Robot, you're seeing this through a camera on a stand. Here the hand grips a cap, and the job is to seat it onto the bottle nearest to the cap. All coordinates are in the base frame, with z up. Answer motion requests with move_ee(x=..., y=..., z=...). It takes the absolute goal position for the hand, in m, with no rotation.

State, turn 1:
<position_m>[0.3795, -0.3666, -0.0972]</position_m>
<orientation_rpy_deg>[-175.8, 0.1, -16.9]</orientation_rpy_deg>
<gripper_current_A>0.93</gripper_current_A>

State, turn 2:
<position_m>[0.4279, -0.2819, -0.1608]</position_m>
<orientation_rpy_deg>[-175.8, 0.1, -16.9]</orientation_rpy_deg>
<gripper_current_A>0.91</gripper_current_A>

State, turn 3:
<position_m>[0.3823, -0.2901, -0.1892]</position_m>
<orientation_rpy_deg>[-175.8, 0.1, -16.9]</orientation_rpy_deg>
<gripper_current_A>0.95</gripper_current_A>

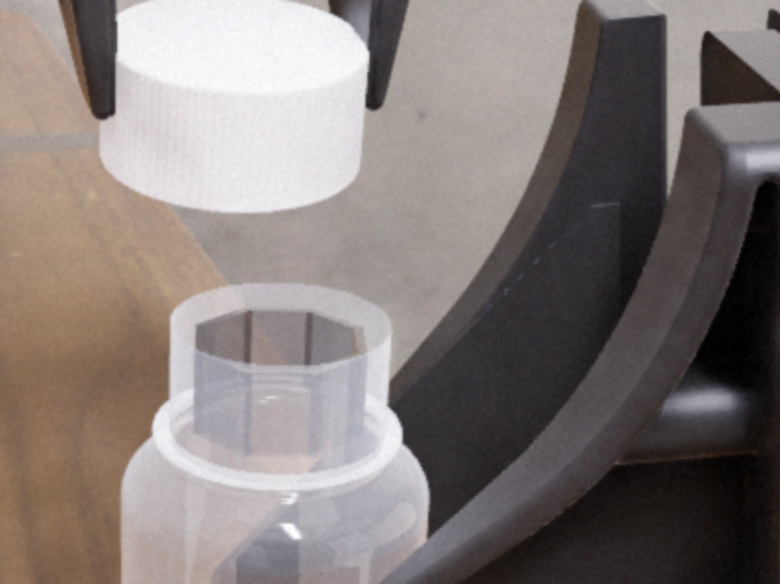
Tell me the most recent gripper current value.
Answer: 0.95 A
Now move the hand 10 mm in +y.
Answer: move_ee(x=0.3823, y=-0.2801, z=-0.1892)
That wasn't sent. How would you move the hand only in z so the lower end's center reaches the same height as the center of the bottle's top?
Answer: move_ee(x=0.3823, y=-0.2901, z=-0.2144)
